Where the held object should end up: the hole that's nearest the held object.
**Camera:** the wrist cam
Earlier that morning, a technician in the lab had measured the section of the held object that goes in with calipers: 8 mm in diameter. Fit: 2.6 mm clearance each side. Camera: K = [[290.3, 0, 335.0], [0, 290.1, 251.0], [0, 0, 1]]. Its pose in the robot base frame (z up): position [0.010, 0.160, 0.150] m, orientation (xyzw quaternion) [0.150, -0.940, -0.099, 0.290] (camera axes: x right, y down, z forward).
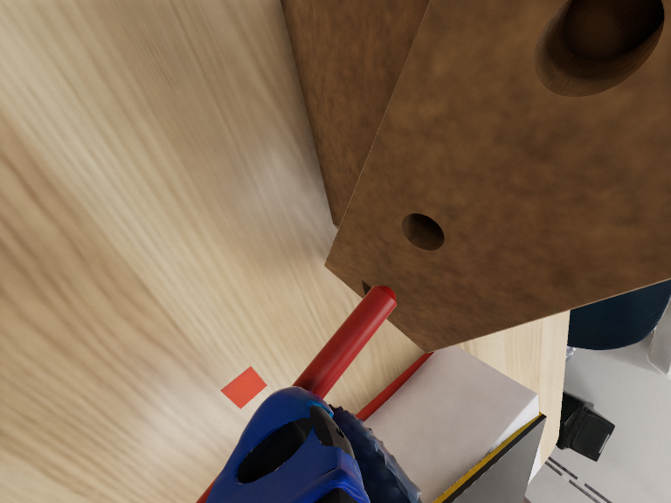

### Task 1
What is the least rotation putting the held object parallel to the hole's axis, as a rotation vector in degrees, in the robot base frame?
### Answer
[10, -5, -11]

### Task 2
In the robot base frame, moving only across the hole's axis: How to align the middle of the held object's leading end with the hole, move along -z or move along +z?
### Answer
+z

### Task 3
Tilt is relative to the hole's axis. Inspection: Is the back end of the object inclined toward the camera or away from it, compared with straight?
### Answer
The back end is inclined 16.0° away from the camera.

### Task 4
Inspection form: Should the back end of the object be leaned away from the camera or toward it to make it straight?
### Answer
The back end should be leaned 16.0° toward the camera.

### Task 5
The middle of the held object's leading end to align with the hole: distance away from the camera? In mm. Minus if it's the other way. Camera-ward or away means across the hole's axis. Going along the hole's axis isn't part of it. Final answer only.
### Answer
-6.0

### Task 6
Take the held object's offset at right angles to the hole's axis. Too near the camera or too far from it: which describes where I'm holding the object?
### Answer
Too far from it.

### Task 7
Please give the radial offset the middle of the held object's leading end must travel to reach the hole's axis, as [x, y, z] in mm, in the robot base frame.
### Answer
[4.6, -4.4, 1.9]
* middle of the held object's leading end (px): (389, 289)
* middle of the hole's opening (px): (422, 232)
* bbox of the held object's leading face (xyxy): [379, 281, 399, 297]
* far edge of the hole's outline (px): (413, 244)
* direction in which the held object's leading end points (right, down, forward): [0.65, -0.73, 0.21]
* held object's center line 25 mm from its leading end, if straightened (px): (331, 364)
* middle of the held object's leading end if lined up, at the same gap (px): (388, 274)
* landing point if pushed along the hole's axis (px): (421, 248)
